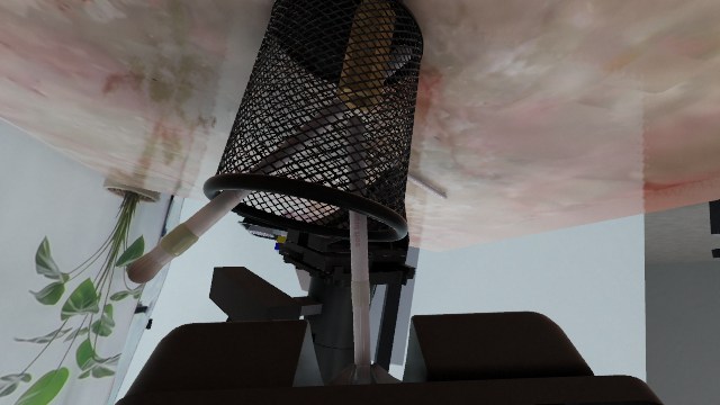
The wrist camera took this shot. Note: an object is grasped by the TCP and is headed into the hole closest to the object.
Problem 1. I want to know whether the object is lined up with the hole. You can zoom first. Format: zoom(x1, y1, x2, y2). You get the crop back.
zoom(280, 70, 400, 190)
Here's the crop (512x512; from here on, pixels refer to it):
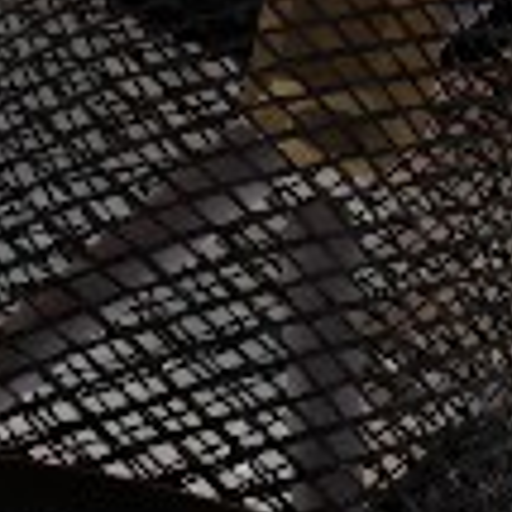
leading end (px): (318, 202)
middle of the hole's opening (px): (329, 130)
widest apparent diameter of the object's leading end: 61 px
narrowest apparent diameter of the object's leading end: 14 px
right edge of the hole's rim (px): (372, 140)
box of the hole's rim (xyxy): [287, 106, 372, 153]
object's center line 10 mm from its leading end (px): (321, 304)
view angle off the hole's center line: 60 deg
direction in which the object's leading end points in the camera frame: [-0.03, -1.00, -0.02]
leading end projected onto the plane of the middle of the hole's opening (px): (330, 140)
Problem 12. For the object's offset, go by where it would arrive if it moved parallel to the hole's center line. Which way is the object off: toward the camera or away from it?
Away from the camera, 1.7 mm.
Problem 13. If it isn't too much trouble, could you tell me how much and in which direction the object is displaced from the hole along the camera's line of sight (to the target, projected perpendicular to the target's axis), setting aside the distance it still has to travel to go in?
1.7 mm away from the camera
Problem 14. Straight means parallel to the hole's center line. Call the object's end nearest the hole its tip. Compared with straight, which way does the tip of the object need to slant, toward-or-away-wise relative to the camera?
Away from the camera
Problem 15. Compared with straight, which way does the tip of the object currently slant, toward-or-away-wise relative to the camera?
Toward the camera
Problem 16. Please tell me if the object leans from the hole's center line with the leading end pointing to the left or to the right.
left
